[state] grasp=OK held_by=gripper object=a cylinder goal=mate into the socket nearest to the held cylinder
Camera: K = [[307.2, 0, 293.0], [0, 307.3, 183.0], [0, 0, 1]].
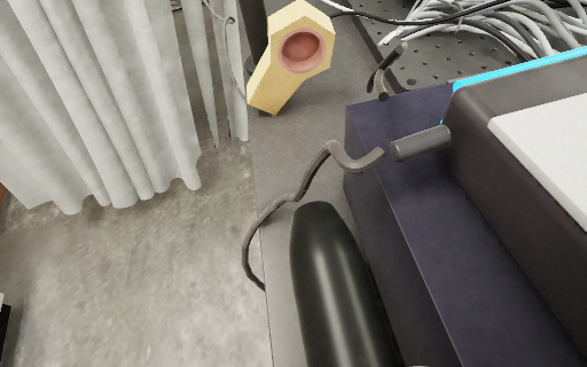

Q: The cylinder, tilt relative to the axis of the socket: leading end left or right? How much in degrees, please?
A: 4° left
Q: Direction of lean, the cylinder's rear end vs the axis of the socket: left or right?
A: right
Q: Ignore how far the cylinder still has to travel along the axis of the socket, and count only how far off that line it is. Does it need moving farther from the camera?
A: Yes.
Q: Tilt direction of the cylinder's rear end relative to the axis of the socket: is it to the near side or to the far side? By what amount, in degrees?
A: 1° to the near side
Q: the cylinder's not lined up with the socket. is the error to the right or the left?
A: to the left
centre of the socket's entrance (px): (301, 52)
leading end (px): (312, 211)
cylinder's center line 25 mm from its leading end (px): (322, 250)
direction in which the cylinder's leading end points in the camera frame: [-0.18, -0.78, 0.60]
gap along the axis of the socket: 166.5 mm
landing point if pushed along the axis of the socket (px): (284, 52)
